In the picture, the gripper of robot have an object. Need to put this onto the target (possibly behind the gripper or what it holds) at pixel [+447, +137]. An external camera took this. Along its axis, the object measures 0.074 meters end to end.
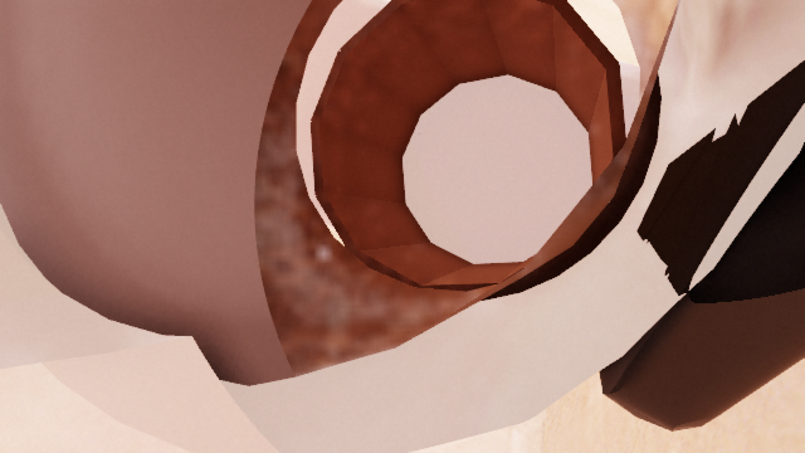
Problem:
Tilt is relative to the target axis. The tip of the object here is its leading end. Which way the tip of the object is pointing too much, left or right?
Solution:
It points too much to the right.

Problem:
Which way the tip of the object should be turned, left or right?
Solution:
It should be turned to the left.

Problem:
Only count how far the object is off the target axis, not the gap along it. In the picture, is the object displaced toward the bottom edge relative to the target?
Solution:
No

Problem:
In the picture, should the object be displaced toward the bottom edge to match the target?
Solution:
Yes

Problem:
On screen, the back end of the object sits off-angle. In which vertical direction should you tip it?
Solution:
Up

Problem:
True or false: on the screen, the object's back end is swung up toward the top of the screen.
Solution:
False

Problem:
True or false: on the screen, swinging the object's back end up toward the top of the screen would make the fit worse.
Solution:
False
